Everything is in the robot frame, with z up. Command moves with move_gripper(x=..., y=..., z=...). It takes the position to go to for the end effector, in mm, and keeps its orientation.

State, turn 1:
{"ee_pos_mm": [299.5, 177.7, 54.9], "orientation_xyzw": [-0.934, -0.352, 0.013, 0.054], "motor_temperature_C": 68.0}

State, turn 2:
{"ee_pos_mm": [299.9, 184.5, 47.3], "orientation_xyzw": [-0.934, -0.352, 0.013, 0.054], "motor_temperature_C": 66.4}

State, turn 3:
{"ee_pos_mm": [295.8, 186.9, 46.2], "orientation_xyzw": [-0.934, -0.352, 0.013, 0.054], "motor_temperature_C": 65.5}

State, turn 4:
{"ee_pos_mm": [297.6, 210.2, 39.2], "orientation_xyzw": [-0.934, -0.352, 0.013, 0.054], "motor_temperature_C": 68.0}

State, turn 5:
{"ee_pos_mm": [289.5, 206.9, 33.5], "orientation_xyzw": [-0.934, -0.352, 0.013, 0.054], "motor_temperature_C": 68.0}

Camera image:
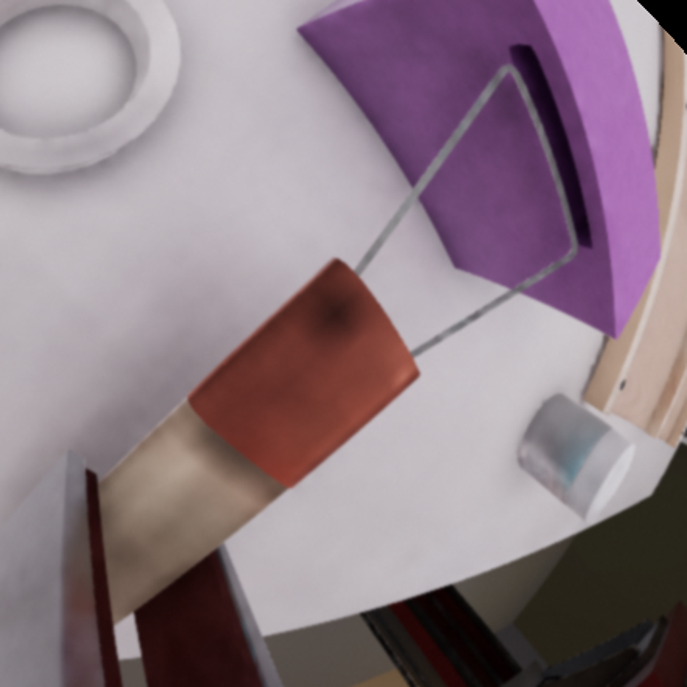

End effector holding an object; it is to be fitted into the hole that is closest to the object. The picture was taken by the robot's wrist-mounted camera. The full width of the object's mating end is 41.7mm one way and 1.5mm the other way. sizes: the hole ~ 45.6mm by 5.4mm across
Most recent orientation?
[-0.934, -0.352, 0.013, 0.054]

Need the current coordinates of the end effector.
[289.5, 206.9, 33.5]
